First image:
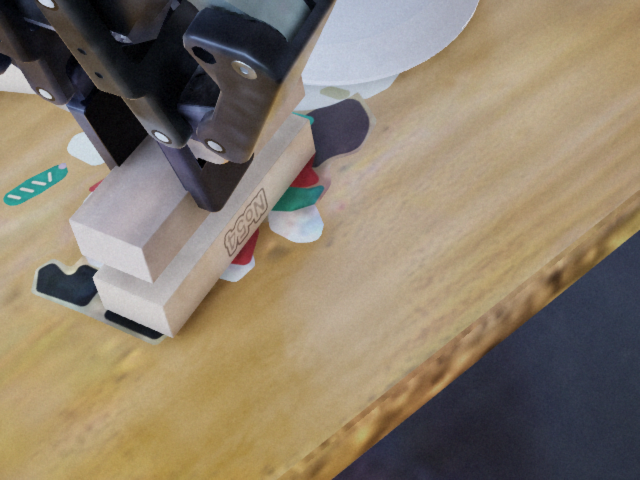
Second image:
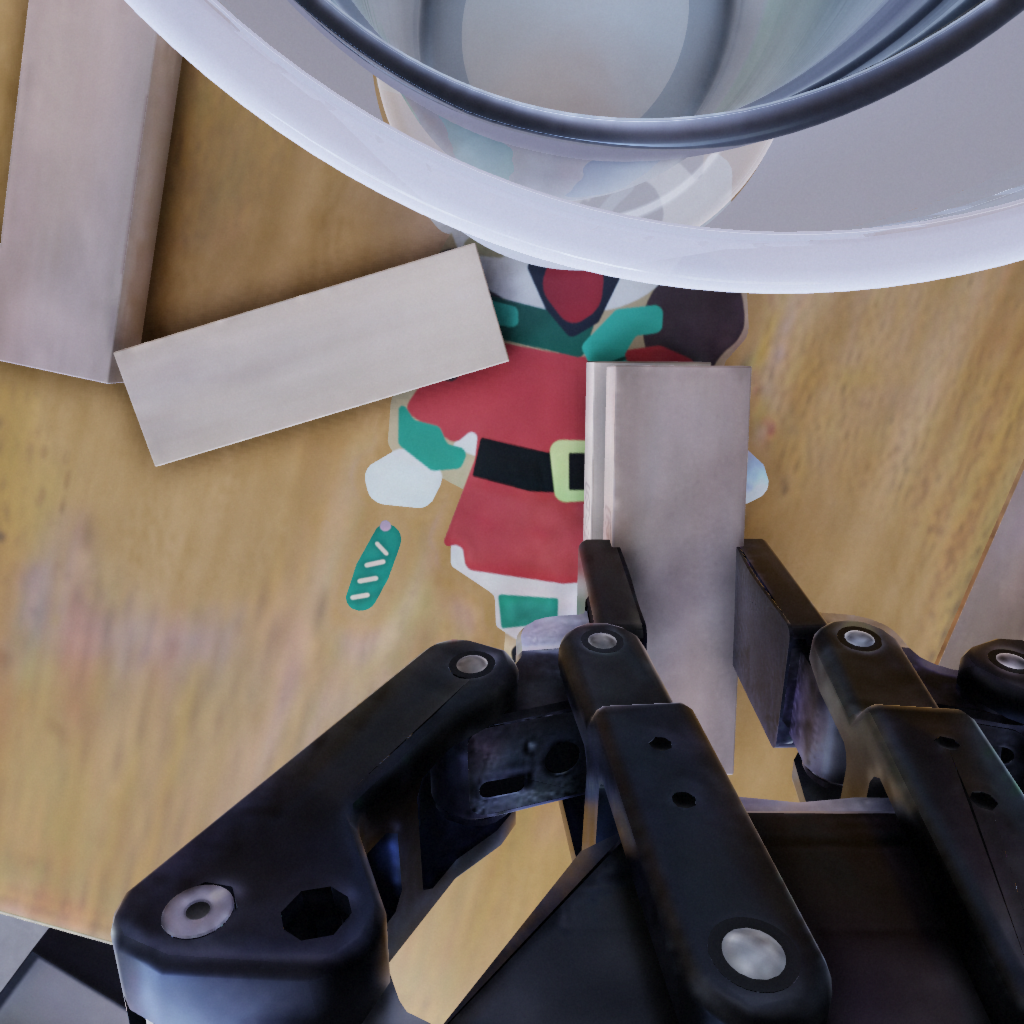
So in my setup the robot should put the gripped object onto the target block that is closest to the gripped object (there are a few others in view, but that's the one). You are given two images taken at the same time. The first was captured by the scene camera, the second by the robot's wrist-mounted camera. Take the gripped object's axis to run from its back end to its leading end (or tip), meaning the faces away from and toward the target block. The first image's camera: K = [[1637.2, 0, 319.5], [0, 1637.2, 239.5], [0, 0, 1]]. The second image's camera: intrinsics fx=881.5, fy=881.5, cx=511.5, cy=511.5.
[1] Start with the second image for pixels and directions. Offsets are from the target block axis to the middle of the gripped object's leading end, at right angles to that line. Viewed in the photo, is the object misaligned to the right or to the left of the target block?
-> Right

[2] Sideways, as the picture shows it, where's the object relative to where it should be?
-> Too far right

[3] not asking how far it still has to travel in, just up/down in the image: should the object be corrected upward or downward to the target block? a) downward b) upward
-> b

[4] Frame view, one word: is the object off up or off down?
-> down
